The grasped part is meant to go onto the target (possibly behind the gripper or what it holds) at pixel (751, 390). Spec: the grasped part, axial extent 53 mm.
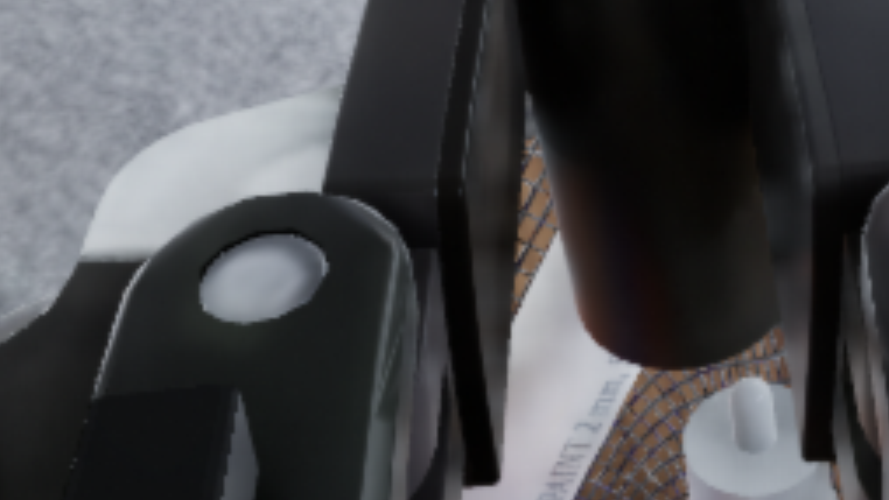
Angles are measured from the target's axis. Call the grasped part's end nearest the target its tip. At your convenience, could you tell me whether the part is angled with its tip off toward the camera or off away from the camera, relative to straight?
Toward

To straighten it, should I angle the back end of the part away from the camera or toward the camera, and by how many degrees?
Toward the camera, 13 degrees

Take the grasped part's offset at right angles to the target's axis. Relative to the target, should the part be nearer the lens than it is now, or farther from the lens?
Farther

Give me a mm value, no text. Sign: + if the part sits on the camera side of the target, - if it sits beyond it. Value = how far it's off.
1.4

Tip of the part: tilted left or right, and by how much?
Right by 6°

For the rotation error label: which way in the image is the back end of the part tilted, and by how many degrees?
Left, 6°

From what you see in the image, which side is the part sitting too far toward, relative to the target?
The left

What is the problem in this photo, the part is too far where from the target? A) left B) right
A
